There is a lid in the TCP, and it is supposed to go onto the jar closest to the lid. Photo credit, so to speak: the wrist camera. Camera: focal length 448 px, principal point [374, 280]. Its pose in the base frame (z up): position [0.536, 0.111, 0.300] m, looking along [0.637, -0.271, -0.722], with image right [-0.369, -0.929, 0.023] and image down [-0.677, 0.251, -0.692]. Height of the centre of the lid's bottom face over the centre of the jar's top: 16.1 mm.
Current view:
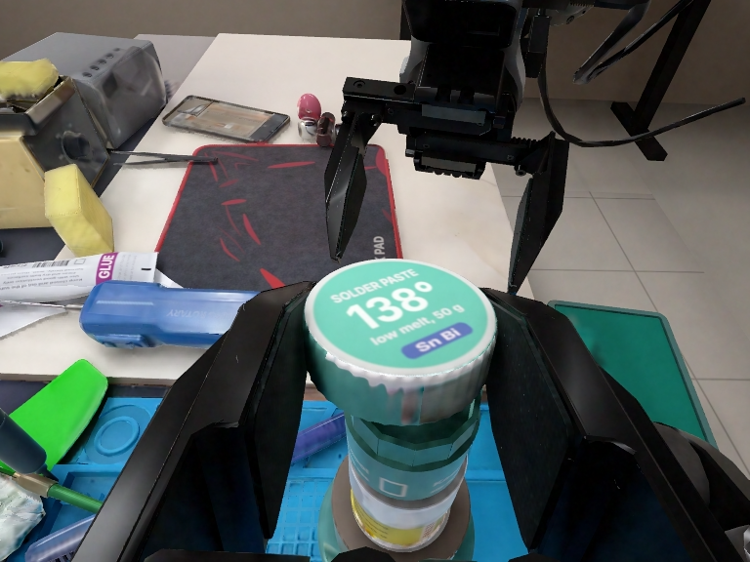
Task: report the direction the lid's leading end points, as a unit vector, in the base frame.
[-0.19, 0.09, -0.98]
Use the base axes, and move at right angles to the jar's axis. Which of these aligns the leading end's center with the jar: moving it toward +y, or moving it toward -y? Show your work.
Move to the right ≈ 5.0 mm, along [-0.51, -0.86, 0.00]
Move away from the viewer ≈ 3.1 mm, along [0.86, -0.51, 0.00]
y: 5.0 × -0.86 + 3.1 × -0.51 = -5.9 mm
Final answer: -y
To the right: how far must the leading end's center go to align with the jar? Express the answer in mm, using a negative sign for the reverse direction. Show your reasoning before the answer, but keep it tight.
Leading end at [396, 352], jar at [414, 384]
Gap along the axis ≈ 16.1 mm
Pushed straight on, it lands at [392, 392]
Its miss has a component of 21.2 px to the left
Scale that way ≈ 4.23 px/mm
Offset = 21.2 / 4.23 = 5.0 mm
Final answer: 5.0
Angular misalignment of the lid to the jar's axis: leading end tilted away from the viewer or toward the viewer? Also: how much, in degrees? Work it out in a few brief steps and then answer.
If it were straight, the lid would be seen about 35° from end-on
It's seen about 47° from end-on
Its back end leans 47 - 35 = 12° away from the viewer, so its leading end points toward the viewer
Final answer: 12° toward
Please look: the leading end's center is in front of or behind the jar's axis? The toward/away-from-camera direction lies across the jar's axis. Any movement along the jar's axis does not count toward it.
in front
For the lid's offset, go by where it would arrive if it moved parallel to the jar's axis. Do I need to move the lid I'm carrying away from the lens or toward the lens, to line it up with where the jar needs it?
I need to move it away from the lens.
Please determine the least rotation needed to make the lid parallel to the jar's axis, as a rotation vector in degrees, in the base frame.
[-5, -11, 0]
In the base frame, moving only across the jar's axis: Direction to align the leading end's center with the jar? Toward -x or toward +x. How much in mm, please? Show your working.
Move to the right ≈ 5.0 mm, along [-0.51, -0.86, 0.00]
Move away from the viewer ≈ 3.1 mm, along [0.86, -0.51, 0.00]
x: 5.0 × -0.51 + 3.1 × 0.86 = 0.1 mm
Final answer: 0.1 mm +x
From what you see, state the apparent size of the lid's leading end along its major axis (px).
183
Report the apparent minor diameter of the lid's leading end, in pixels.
127
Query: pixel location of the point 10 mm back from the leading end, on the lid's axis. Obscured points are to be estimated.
[399, 315]
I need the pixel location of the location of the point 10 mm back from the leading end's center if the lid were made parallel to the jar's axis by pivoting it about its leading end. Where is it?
[399, 323]
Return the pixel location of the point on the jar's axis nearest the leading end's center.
[421, 344]
